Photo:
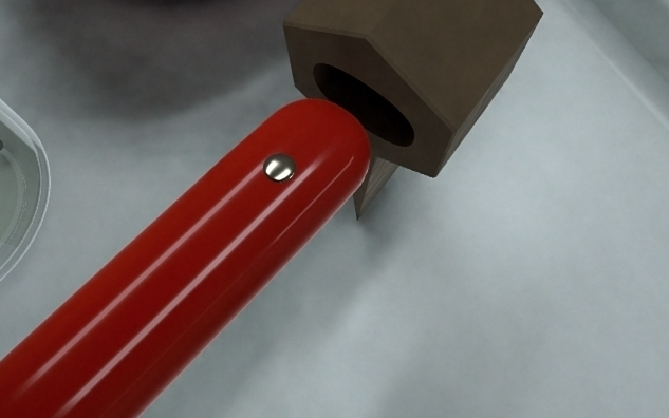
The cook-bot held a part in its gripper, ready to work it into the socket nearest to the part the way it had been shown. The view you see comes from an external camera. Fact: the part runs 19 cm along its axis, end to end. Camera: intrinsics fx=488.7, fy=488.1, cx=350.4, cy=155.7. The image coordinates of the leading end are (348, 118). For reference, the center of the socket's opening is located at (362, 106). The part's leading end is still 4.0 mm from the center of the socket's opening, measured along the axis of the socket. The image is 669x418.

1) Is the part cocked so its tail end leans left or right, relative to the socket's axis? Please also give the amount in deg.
5° left

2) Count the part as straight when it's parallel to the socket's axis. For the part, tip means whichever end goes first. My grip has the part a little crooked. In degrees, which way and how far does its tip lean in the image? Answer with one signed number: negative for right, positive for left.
-5°
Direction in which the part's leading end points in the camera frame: [0.62, -0.63, 0.46]
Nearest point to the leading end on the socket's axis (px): (348, 122)
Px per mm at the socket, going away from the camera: 2.4

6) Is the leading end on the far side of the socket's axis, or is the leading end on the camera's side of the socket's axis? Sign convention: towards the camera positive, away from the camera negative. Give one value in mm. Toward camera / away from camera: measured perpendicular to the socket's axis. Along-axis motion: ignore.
+1.6

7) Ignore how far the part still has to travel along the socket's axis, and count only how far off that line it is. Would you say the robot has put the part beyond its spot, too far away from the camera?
No

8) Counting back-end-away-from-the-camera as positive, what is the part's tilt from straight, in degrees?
-9 degrees

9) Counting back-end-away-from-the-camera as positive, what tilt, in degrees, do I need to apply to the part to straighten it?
9 degrees
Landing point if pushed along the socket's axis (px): (363, 101)
